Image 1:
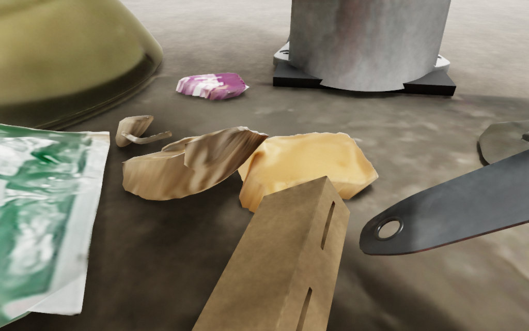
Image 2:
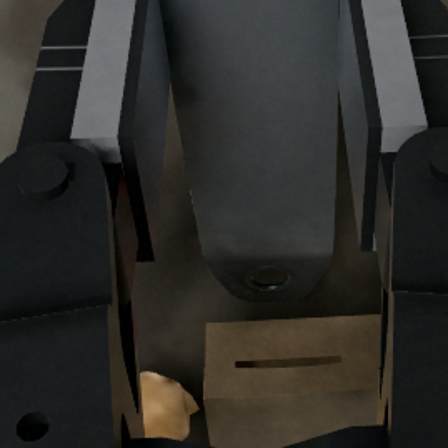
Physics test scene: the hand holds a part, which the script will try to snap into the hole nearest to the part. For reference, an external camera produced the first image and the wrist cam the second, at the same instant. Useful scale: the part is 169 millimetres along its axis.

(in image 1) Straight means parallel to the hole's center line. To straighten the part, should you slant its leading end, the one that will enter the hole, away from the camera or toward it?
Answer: toward
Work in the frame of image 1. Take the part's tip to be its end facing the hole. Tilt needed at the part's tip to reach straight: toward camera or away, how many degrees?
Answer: Toward, 5.0°
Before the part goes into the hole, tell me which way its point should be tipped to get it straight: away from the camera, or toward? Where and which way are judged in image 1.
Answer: Toward
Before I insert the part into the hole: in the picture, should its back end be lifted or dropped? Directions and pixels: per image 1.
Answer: Dropped
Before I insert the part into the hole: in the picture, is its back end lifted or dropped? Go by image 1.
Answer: Lifted
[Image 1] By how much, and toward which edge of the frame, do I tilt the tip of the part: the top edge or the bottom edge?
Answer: 6.9° toward the top edge
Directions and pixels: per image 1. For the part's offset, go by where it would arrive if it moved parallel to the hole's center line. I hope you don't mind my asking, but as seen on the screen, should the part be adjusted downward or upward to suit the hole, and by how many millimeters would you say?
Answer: Upward, 8 mm
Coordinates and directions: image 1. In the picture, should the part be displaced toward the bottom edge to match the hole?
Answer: No
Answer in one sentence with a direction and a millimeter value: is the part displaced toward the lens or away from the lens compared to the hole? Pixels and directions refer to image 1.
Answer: It is displaced 10 mm away from the lens.
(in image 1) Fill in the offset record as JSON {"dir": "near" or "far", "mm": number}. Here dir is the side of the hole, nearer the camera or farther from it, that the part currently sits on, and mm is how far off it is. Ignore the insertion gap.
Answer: {"dir": "far", "mm": 10}
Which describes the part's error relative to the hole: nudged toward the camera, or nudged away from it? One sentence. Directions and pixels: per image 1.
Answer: It's nudged away from the camera.
